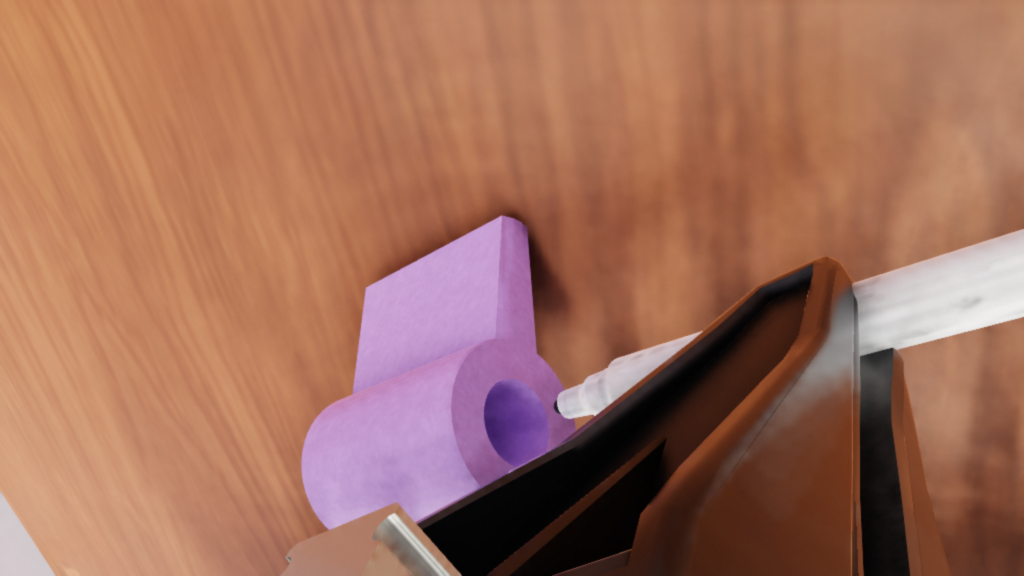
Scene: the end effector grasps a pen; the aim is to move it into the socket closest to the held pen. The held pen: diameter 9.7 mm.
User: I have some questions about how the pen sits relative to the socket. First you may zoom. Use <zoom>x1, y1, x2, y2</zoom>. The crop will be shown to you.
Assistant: <zoom>470, 340, 670, 540</zoom>
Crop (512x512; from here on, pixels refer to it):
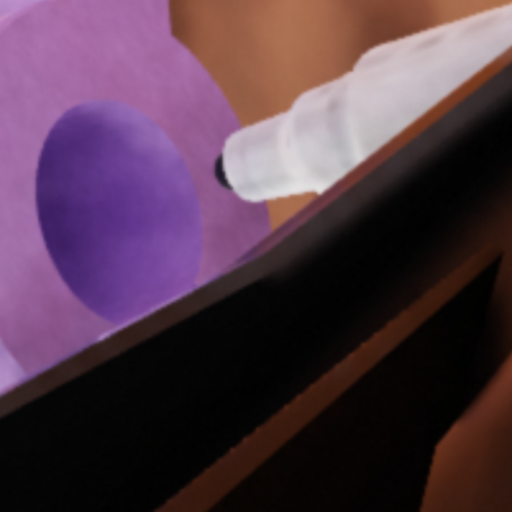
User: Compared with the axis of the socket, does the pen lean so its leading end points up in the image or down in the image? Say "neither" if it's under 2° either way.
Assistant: neither
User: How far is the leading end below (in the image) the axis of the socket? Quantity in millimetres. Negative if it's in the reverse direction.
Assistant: 0
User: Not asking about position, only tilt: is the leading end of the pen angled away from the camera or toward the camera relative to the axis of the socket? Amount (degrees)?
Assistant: 0°
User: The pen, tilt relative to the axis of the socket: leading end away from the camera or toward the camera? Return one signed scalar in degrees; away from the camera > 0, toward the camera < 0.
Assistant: 0
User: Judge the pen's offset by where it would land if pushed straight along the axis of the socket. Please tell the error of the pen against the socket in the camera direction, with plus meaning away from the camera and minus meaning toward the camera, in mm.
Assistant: +5 mm
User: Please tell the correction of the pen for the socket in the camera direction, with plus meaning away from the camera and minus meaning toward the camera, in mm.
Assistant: -5 mm
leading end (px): (220, 174)
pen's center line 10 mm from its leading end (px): (334, 141)
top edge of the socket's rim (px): (87, 100)
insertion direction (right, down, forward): [-0.69, 0.31, 0.66]
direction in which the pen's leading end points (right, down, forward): [-0.69, 0.29, 0.66]
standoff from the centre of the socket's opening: 5 mm
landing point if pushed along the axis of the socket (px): (170, 189)
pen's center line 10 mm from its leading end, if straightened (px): (333, 138)
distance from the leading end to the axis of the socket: 5 mm
